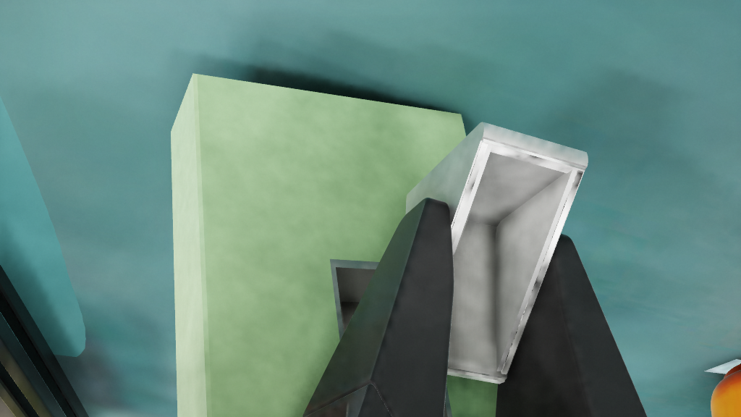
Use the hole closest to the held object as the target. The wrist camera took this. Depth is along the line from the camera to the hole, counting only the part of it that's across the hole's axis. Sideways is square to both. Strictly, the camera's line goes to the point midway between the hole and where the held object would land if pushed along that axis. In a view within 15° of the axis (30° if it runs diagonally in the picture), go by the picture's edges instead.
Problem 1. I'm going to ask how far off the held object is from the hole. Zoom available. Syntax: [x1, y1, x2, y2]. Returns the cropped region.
[260, 87, 590, 417]
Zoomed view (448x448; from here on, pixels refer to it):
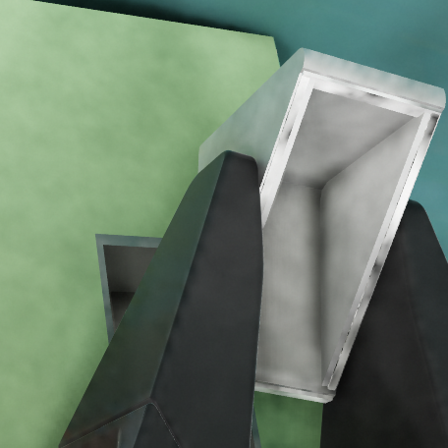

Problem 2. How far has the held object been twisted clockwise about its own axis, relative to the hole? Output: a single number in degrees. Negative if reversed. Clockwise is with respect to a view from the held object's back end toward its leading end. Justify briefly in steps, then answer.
Across its leading end, its midline runs from (258, 392) to (262, 162)
Matched to the hole, that would run from (277, 394) to (244, 159)
So it's rolled about 10° clockwise
So: 10

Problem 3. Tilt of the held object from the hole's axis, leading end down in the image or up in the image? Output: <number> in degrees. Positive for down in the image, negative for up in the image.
-3

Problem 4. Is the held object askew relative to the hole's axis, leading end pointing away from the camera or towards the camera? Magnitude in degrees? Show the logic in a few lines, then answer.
Leading end at (260, 271)
20 mm back along its center line: (343, 215)
If it were straight, that would be at (344, 200)
The difference has a component of 10.5 px towards the camera
At about 6.4 px/mm, that's 10.5 / 6.4 = 1.6 mm
Its back end leans asin(1.6 / 20) = 5° that way, so its leading end points away from the camera
So: Away, 5°

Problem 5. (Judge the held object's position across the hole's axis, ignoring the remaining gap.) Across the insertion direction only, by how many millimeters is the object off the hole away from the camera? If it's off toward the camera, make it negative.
+2.0 mm

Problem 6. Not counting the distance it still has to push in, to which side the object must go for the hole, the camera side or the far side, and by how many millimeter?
To the camera side, 2.0 mm.

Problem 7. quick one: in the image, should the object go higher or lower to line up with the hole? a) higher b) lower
b

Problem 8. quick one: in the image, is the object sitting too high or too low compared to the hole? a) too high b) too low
a
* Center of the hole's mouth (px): (178, 350)
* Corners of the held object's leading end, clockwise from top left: (199, 146), (322, 177), (324, 404), (188, 380)
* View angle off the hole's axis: 33°
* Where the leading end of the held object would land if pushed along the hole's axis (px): (182, 337)
